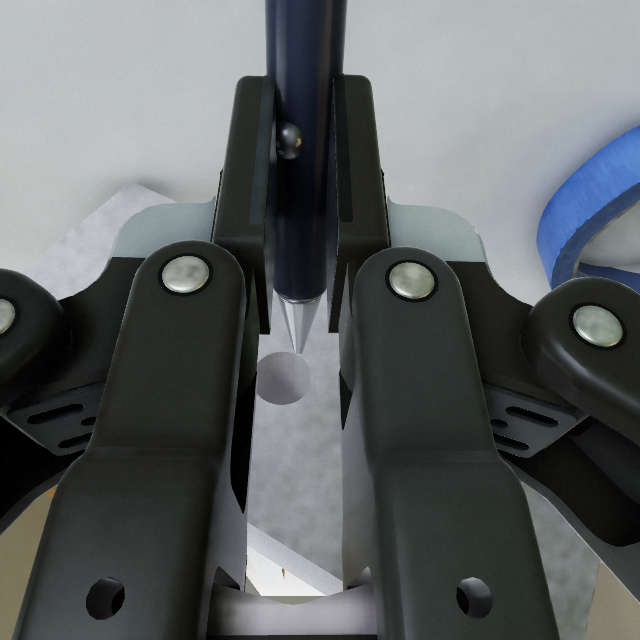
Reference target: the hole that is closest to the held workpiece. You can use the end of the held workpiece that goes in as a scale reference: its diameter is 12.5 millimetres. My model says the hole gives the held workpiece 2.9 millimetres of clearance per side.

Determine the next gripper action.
Swing the held workpiece's back end 16° toward the viewer, pivoting on its leading end. Move the held workpiece 4.6 mm to the left and 9.3 mm away from the viewer. Then guide it straight in.

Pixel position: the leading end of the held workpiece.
(298, 352)

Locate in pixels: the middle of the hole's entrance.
(282, 377)

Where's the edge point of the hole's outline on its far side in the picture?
(281, 351)

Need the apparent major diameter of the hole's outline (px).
60

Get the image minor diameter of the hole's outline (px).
53

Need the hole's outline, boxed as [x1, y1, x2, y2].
[251, 351, 311, 404]

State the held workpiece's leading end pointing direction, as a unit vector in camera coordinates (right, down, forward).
[-0.04, 0.77, 0.63]

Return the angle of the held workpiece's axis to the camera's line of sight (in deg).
47

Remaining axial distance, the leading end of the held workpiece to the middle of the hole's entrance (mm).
29.9 mm

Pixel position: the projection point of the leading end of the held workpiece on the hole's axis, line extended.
(278, 321)

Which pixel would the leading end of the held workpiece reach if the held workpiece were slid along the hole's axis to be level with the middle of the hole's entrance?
(298, 404)
